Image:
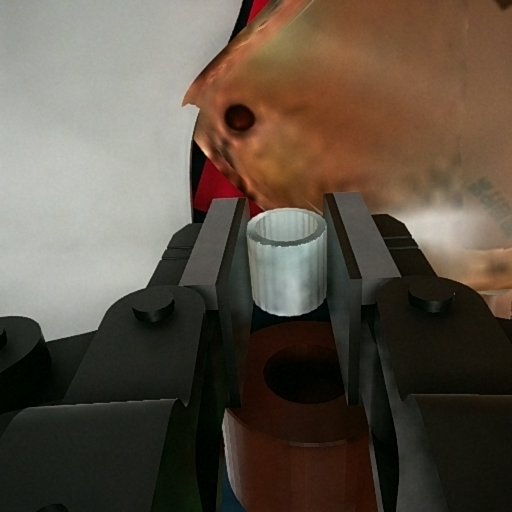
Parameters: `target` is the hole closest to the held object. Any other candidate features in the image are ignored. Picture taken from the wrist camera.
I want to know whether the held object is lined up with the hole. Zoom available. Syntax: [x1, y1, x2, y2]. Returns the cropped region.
[180, 190, 460, 470]
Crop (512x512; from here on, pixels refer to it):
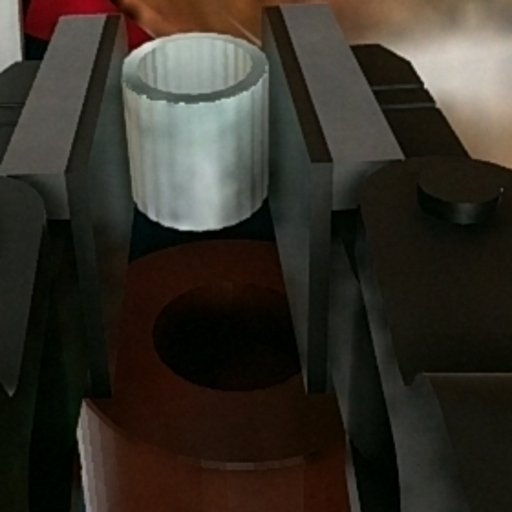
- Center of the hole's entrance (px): [234, 332]
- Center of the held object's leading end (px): [199, 190]
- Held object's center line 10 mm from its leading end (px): [196, 117]
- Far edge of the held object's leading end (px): [199, 152]
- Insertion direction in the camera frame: [0.06, 0.89, 0.45]
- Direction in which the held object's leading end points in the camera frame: [0.07, 0.84, 0.53]
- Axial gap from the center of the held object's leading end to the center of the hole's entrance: 19 mm
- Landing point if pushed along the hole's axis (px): [203, 322]

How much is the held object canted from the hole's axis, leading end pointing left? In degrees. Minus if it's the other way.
0

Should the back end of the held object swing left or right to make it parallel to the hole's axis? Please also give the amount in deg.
0°

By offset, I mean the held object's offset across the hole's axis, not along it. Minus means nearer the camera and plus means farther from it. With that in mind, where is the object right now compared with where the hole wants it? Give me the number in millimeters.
+2 mm

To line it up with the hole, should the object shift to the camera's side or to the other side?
the camera's side

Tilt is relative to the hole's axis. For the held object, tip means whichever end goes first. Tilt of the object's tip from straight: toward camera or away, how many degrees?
Away, 6°

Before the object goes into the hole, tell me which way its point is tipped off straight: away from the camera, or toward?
Away
